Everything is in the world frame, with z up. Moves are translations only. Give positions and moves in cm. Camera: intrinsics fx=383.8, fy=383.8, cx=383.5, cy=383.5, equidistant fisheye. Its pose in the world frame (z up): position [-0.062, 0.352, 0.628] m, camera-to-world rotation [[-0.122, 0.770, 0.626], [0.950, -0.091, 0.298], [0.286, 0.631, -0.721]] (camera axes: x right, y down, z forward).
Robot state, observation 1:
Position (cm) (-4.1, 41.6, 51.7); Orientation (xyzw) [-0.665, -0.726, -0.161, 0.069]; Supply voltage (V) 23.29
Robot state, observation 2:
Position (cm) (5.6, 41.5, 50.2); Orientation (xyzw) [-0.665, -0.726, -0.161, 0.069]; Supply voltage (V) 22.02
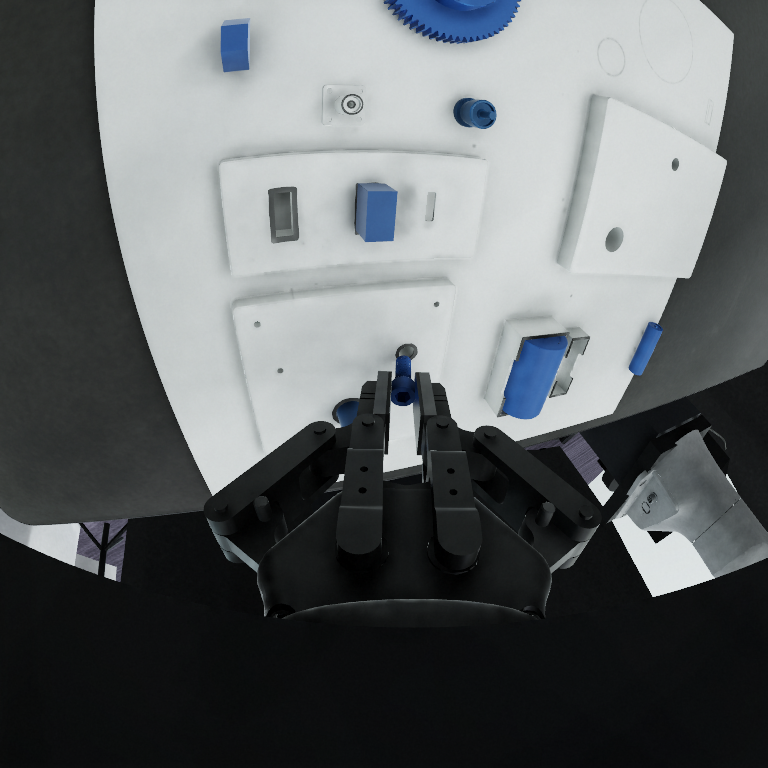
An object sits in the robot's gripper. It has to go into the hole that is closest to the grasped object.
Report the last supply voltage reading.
22.02 V
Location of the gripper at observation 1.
(-4.1, 41.6, 51.7)
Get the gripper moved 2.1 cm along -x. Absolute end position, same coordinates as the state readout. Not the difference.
(3.5, 41.5, 50.2)
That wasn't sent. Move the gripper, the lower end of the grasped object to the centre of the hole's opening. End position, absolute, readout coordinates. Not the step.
(5.5, 41.9, 49.6)
